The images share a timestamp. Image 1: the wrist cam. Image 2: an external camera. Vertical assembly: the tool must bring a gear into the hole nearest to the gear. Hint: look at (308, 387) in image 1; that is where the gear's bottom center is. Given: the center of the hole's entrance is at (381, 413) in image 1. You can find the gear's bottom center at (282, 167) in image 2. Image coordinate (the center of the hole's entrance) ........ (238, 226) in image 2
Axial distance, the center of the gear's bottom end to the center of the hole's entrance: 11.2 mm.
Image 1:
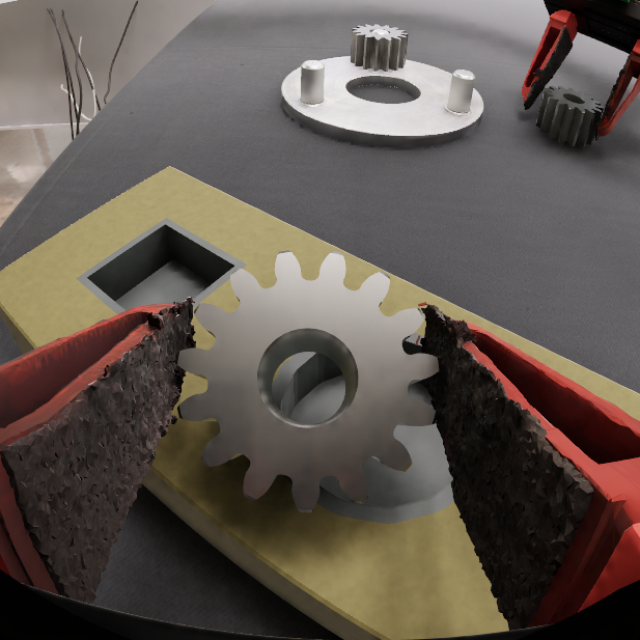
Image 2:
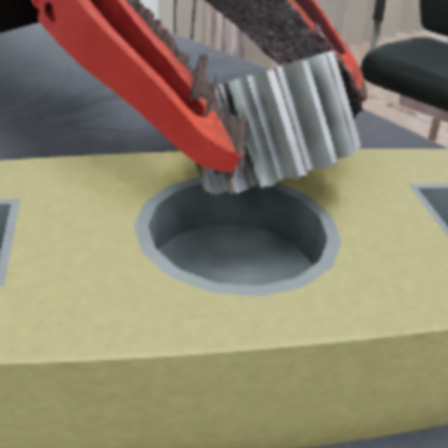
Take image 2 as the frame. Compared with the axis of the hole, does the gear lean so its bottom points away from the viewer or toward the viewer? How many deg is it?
Toward, 19°
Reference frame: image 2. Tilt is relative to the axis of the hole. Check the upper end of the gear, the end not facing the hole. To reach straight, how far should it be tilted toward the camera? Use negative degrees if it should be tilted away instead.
19°
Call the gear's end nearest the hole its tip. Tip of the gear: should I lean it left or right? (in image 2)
Left.
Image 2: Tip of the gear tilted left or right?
Right
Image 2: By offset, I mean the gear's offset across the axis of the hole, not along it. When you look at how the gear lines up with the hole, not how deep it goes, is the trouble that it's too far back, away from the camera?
Yes
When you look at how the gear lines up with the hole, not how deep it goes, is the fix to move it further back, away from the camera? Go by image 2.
No
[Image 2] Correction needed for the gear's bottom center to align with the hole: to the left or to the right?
Left
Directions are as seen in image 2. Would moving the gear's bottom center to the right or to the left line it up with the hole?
Left
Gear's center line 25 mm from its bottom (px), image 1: (307, 377)
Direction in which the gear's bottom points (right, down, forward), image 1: [-0.04, 0.35, 0.94]
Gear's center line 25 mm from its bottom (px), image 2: (253, 74)
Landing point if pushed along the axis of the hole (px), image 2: (277, 203)
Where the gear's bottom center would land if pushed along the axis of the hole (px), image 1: (308, 415)
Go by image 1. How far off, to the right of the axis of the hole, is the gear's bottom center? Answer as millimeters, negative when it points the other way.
-16
